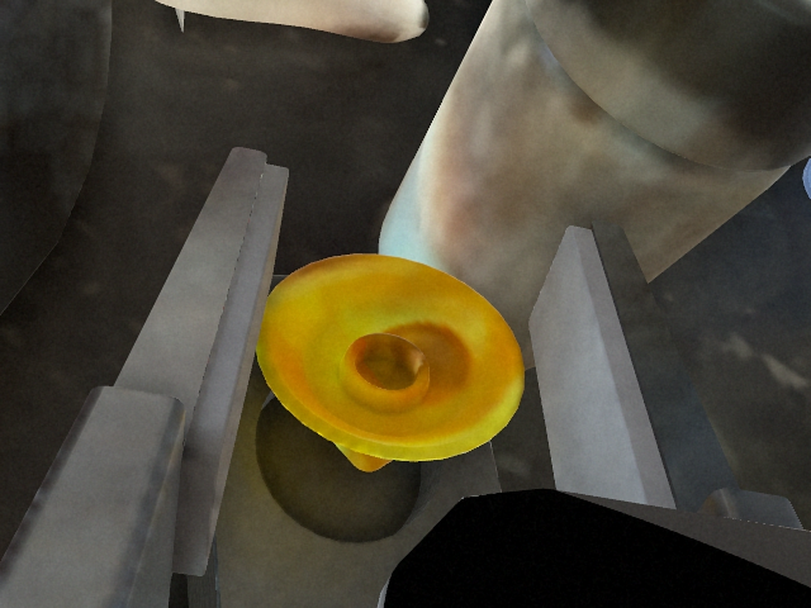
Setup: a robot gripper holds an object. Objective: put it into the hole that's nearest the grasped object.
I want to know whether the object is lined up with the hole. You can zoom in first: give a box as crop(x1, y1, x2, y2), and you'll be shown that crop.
crop(180, 208, 580, 608)
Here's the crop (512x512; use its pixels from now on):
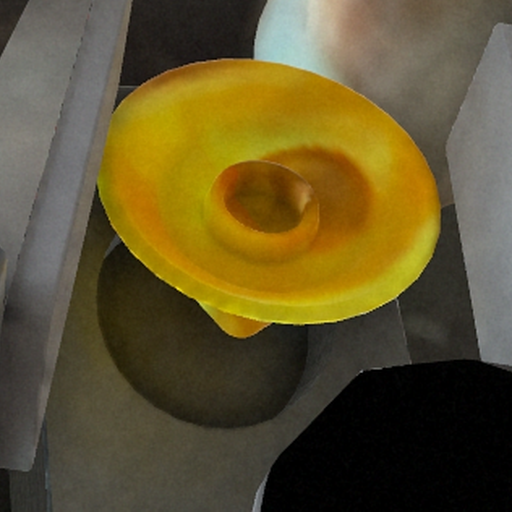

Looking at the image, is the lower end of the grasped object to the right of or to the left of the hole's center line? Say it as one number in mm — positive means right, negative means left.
1

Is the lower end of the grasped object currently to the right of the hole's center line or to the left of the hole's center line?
right

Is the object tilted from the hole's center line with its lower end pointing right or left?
right

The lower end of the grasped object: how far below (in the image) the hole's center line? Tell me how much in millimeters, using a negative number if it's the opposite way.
-2

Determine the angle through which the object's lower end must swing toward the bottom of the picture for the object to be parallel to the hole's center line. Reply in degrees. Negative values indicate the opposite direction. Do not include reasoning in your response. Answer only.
-18

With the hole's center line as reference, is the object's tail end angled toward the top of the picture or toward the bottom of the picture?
up
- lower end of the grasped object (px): [243, 272]
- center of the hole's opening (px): [220, 301]
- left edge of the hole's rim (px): [96, 288]
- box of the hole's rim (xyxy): [96, 187, 336, 429]
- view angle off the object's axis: 40°
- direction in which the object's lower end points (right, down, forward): [-0.22, 0.71, 0.67]
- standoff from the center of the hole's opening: 5 mm
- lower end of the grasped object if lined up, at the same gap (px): [231, 289]
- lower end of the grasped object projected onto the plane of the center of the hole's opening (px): [231, 285]
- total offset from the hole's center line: 3 mm
